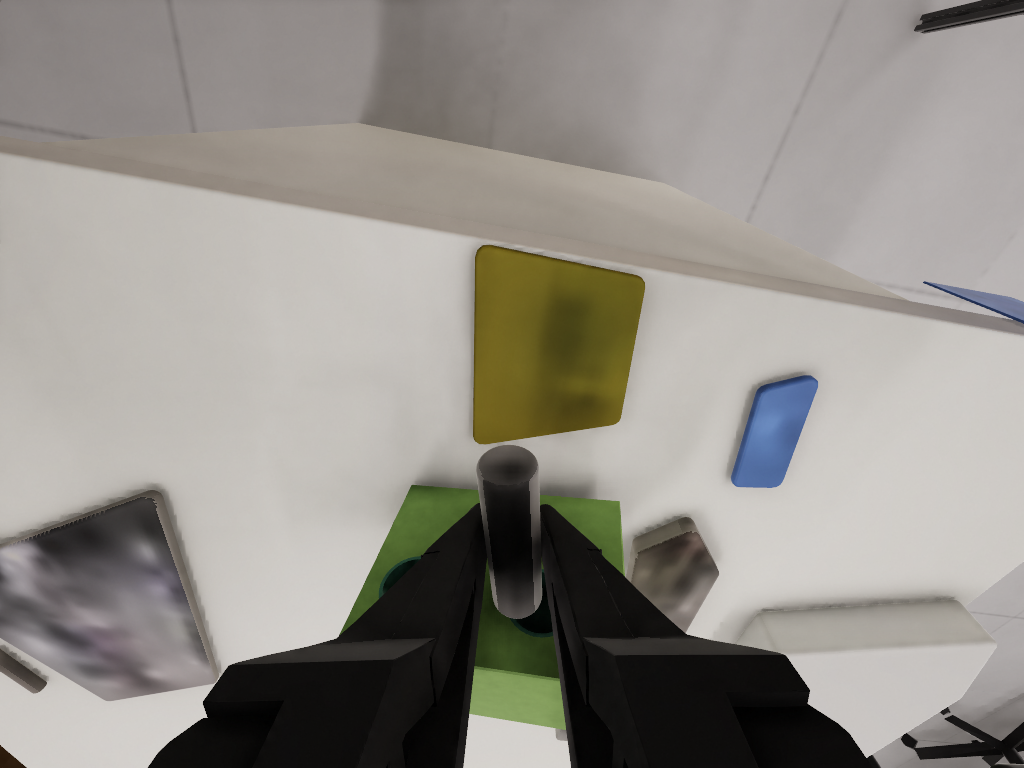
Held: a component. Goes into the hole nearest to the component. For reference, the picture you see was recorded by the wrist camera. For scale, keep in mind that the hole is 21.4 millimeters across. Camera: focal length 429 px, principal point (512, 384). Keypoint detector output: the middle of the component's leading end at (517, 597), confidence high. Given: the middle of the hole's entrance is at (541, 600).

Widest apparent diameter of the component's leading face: 49 px
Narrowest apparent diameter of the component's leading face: 46 px
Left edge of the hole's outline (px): (509, 602)
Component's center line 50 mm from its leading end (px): (509, 487)
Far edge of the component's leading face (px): (516, 574)
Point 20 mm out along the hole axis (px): (540, 563)
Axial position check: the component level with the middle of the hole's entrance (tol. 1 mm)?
No
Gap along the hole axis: 5.6 mm
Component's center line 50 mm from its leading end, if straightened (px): (508, 487)
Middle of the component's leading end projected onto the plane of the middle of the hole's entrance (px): (518, 606)
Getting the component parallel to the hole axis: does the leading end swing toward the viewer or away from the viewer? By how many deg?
0°
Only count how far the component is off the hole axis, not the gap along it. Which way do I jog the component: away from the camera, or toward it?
away
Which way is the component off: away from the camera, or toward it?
toward
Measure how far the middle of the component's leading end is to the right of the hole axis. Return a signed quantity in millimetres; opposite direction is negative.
-7.7
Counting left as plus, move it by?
-7.7 mm
